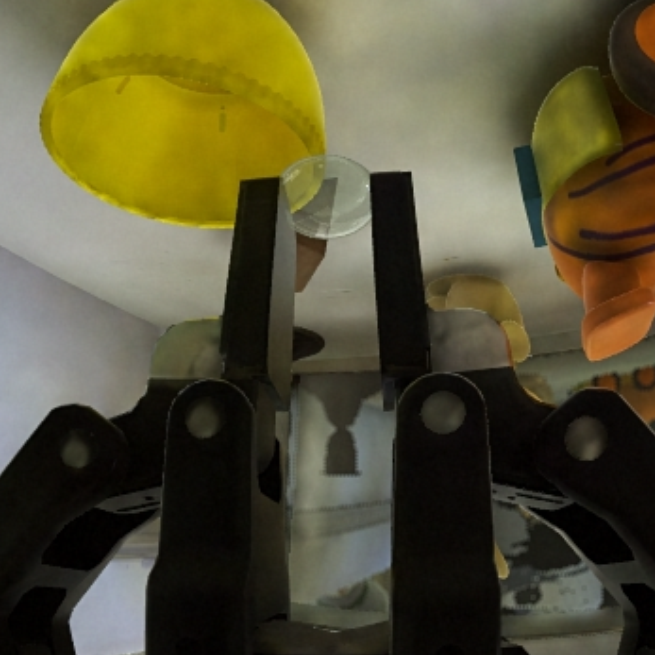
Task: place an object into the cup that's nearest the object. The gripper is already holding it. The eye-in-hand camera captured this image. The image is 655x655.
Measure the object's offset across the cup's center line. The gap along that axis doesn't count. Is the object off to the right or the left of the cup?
It's off to the right.
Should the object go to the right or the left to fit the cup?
It should go to the left.
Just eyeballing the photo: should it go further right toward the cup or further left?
It should go further left.
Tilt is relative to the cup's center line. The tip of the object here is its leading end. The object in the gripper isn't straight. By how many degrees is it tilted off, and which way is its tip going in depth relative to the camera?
16°, tip away from the camera
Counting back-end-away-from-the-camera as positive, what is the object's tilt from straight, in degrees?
-16 degrees
